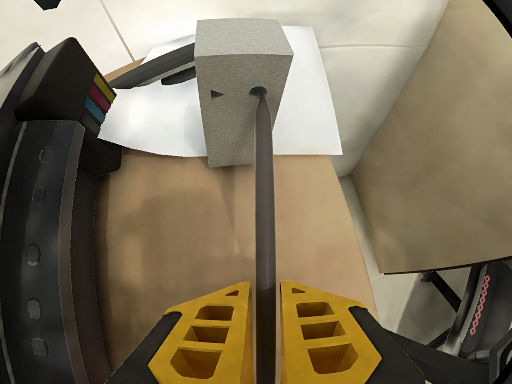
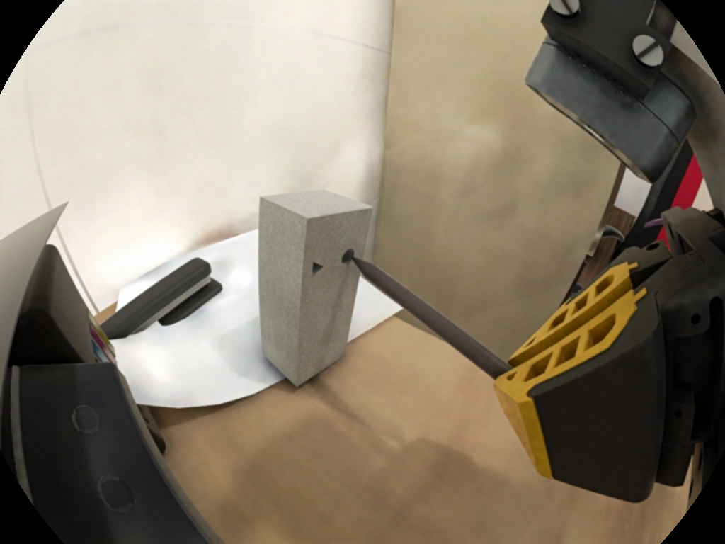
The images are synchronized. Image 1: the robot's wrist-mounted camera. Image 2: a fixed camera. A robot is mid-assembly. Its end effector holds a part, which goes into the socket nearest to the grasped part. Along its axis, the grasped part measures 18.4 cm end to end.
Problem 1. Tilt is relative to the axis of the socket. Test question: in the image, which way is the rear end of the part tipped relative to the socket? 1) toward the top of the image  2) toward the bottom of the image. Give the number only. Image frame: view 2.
2

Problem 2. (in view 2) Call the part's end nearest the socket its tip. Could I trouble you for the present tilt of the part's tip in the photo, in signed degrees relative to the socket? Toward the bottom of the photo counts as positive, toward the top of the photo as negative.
-7.9°

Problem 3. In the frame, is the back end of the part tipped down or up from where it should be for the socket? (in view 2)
down

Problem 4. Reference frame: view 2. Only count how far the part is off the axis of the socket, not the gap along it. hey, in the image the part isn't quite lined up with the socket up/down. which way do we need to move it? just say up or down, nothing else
down

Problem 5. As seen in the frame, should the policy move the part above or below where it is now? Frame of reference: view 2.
Below

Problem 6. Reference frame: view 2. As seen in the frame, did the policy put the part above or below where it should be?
Above

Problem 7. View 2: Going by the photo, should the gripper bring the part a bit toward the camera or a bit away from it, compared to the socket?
A bit toward the camera, 2.1 mm.

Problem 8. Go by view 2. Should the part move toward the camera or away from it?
toward

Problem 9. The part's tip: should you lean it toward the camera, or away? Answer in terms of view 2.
toward

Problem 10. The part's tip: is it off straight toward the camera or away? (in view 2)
Away, by 3.8°.
